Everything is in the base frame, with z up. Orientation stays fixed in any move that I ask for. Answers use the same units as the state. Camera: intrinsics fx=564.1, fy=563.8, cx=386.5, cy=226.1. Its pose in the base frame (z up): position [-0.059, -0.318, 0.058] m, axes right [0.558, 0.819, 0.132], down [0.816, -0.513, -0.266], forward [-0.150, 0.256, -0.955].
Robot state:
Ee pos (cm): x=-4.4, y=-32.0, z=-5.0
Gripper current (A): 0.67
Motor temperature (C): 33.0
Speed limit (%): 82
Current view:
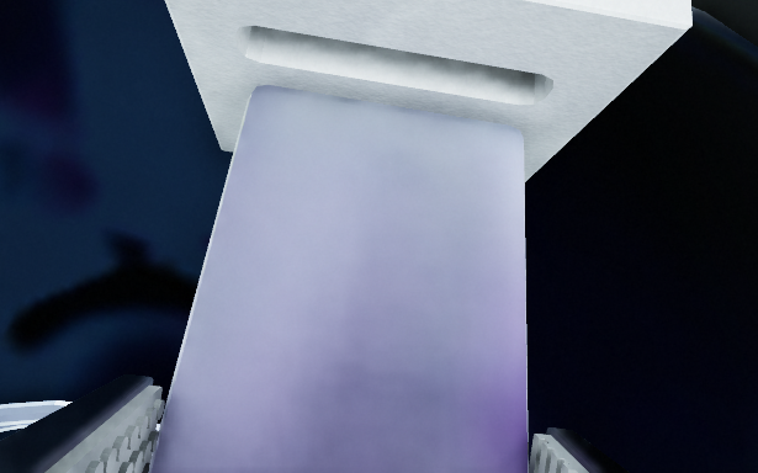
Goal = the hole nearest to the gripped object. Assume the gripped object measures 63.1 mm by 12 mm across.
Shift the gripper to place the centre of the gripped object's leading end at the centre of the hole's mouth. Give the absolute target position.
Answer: x=-4.5, y=-32.0, z=-3.2
